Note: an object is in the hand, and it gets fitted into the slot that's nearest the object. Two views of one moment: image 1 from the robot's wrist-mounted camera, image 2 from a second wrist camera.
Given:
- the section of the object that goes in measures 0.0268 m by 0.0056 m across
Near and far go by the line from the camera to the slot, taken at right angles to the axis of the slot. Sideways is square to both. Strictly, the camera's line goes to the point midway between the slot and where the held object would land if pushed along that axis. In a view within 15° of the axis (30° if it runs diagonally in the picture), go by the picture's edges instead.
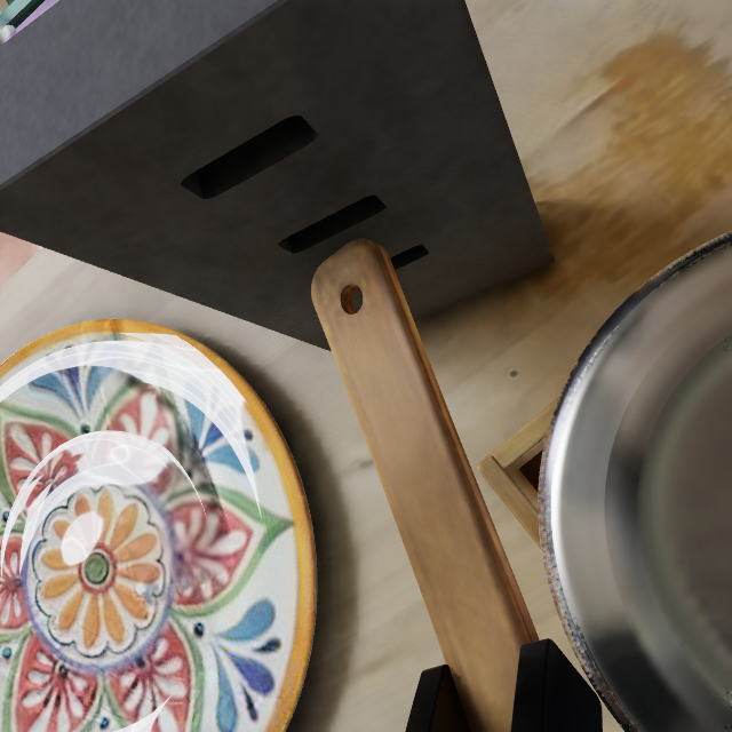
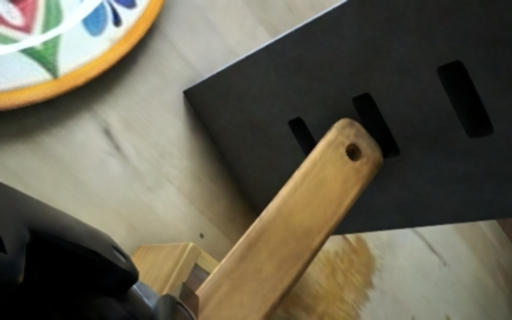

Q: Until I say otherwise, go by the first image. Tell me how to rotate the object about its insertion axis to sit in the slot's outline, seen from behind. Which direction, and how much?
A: Clockwise, 15 degrees
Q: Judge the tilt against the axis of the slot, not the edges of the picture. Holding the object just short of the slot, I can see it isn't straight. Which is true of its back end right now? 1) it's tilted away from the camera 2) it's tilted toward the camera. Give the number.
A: 2
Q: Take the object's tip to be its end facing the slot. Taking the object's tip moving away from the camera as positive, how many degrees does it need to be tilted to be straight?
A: -3°
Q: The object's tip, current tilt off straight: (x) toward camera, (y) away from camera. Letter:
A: y
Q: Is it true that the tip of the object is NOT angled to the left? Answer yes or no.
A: no
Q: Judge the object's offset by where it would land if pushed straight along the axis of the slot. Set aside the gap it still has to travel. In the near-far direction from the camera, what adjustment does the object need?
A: Move it nearer the camera.
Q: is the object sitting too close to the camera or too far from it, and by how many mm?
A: too far from the camera, 0.8 mm
